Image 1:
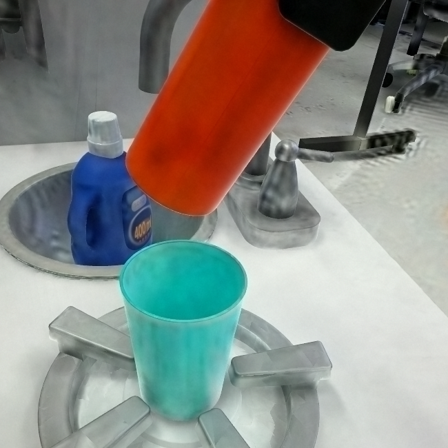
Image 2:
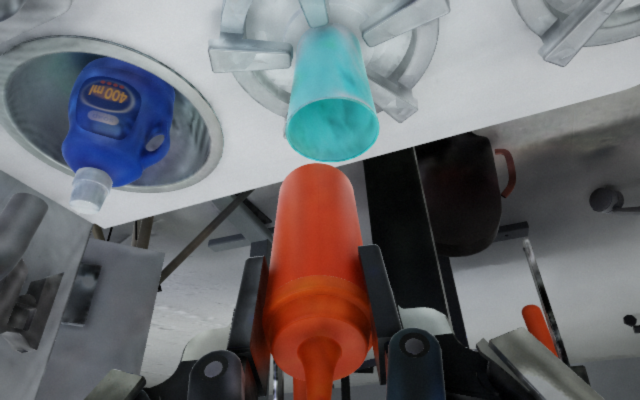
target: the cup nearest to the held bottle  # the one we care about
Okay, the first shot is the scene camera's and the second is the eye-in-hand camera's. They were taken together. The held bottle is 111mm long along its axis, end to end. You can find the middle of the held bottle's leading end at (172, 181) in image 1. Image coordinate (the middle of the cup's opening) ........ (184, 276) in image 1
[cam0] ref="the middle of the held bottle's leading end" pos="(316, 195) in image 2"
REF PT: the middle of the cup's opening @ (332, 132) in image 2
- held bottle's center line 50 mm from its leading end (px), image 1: (250, 49)
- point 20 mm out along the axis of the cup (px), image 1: (185, 233)
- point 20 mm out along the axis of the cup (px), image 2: (334, 162)
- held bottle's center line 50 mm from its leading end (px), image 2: (318, 260)
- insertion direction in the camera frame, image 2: [-0.02, -0.83, 0.56]
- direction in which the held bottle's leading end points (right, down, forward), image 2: [-0.02, -0.49, 0.87]
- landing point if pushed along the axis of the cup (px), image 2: (315, 141)
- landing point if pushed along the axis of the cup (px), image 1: (171, 260)
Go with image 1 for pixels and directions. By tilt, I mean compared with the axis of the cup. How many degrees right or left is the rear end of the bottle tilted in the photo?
26° right.
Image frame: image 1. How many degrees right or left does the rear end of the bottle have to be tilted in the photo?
26° left.
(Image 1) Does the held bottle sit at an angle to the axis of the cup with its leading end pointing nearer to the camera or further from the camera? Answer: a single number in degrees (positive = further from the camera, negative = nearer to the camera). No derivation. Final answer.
4
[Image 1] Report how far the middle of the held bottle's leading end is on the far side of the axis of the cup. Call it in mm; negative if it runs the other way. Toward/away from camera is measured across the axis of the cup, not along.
9.7
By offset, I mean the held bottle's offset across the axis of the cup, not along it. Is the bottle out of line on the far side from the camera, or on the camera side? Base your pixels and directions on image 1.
On the far side from the camera, 9.7 mm.
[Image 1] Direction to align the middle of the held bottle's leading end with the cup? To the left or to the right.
right
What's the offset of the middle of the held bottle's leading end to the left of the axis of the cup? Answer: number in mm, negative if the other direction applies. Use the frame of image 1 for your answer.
5.1
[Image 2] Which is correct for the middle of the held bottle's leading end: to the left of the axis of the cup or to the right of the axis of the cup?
left
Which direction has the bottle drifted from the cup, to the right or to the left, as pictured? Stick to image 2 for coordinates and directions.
It has drifted to the left.
